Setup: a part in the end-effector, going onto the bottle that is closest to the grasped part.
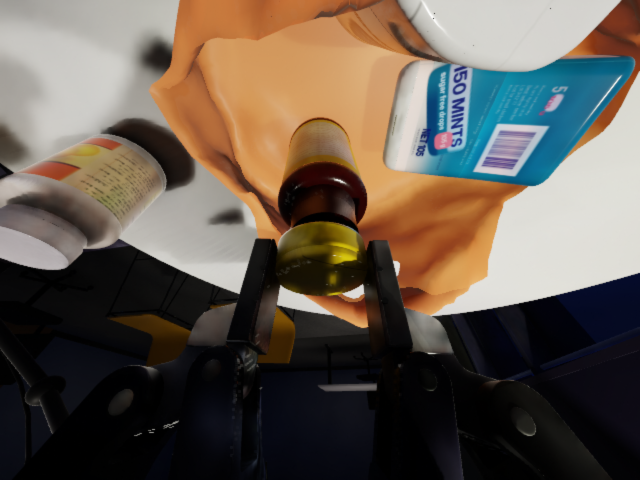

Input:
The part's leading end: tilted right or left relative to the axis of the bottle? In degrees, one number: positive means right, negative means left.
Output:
1

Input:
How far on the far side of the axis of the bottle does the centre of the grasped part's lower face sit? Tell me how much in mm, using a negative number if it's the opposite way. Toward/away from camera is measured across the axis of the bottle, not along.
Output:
2.6

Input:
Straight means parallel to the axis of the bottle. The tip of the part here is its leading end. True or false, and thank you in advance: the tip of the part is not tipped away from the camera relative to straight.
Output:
True

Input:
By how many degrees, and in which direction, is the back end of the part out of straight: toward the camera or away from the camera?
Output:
7°, away from the camera

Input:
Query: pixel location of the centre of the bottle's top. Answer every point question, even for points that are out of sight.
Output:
[324, 239]

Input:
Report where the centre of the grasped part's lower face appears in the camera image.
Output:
[321, 250]

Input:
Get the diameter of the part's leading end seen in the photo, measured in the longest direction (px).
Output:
87 px

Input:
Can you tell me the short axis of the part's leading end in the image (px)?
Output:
49 px

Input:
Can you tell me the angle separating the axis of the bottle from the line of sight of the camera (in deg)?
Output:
46 degrees

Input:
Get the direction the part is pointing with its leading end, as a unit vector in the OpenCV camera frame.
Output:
[-0.01, -0.80, 0.60]

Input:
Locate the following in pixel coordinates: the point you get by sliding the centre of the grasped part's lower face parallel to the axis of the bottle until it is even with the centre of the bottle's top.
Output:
[320, 243]

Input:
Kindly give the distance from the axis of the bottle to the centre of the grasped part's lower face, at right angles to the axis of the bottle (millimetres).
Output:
3.1 mm
